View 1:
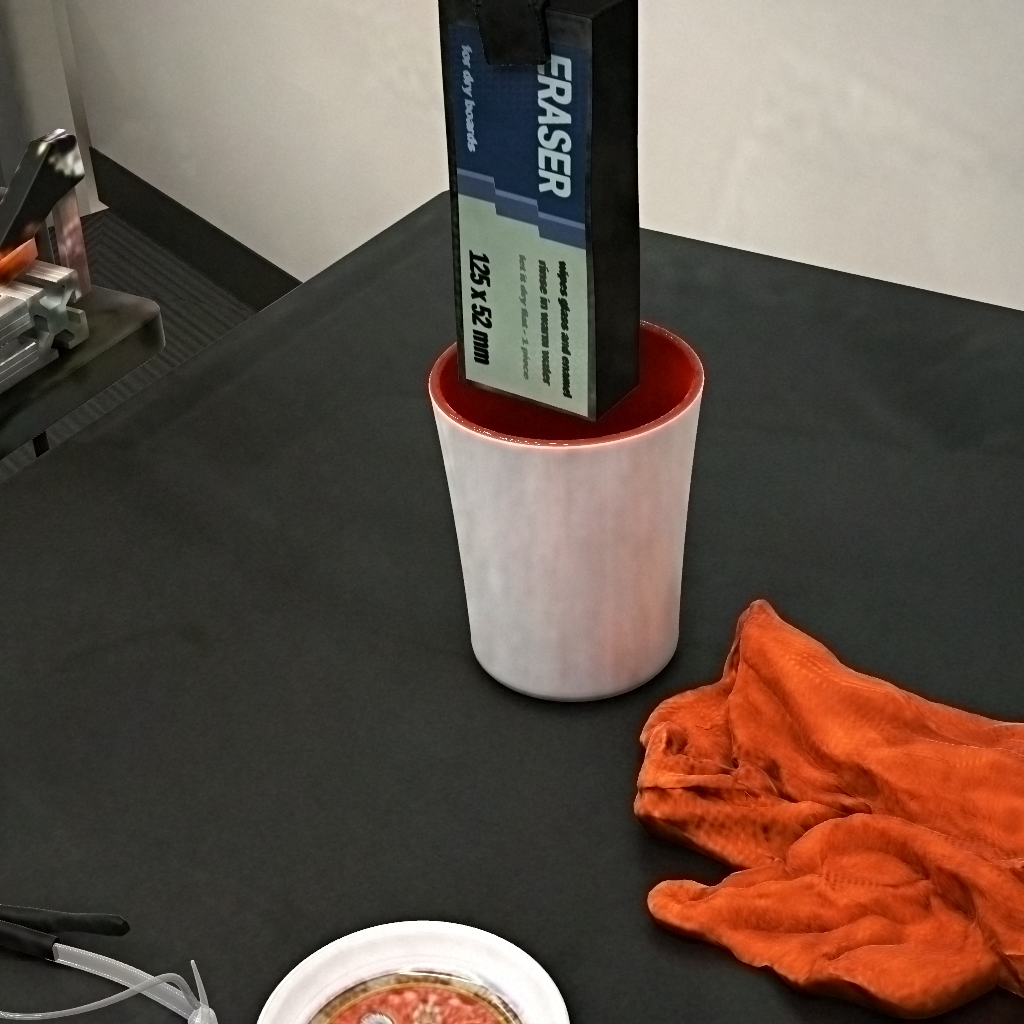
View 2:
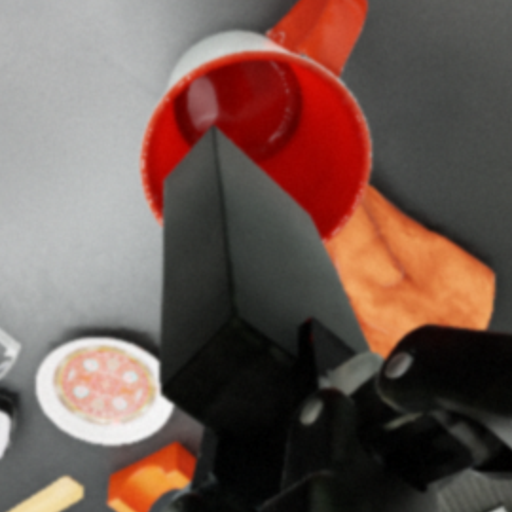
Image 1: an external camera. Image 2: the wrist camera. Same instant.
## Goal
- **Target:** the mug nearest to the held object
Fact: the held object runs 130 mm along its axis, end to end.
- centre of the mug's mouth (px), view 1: (565, 373)
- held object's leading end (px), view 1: (547, 383)
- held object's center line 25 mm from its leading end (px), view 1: (545, 314)
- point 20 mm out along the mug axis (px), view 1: (563, 318)
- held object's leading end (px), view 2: (237, 196)
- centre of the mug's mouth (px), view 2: (257, 166)
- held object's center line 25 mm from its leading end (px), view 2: (243, 223)
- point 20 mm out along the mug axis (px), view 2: (263, 185)
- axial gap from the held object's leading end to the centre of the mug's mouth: 3.1 mm
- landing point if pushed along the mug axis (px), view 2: (237, 193)
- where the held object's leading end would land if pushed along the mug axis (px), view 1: (548, 391)
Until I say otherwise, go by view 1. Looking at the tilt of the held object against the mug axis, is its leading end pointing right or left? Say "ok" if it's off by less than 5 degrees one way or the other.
ok
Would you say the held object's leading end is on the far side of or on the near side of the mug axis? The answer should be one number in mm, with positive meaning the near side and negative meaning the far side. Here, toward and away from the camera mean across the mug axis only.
11.9
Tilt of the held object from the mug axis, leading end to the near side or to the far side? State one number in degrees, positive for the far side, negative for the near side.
0
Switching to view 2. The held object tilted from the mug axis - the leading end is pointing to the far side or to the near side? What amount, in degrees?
0 degrees
